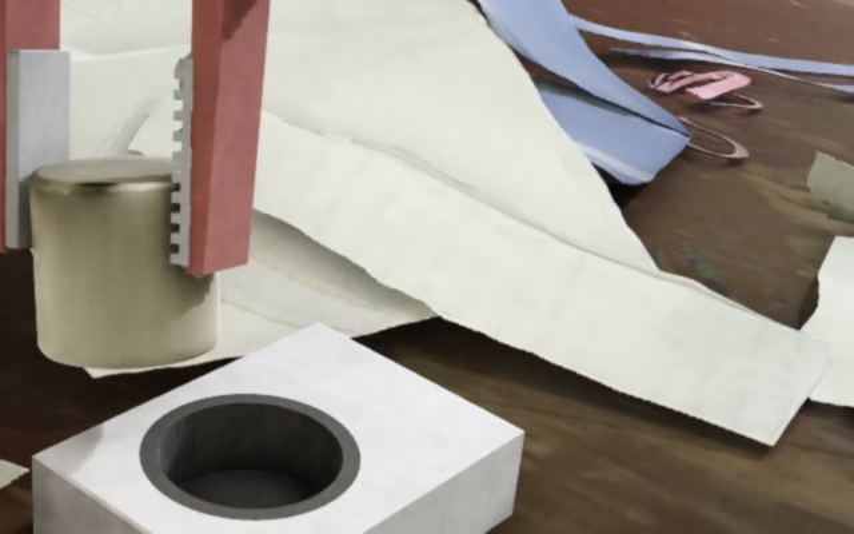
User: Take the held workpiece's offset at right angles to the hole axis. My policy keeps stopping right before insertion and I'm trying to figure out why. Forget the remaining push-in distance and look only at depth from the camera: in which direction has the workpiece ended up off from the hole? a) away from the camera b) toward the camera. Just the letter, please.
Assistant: a
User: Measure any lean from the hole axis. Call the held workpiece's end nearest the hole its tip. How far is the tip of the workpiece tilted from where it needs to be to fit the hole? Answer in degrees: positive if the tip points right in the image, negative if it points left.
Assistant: +4°
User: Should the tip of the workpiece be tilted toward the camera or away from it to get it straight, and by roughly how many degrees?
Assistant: Away from the camera, 14°
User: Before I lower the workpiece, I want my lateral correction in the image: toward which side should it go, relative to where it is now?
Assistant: The right.
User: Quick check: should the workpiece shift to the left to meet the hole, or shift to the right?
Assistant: It should shift to the right.
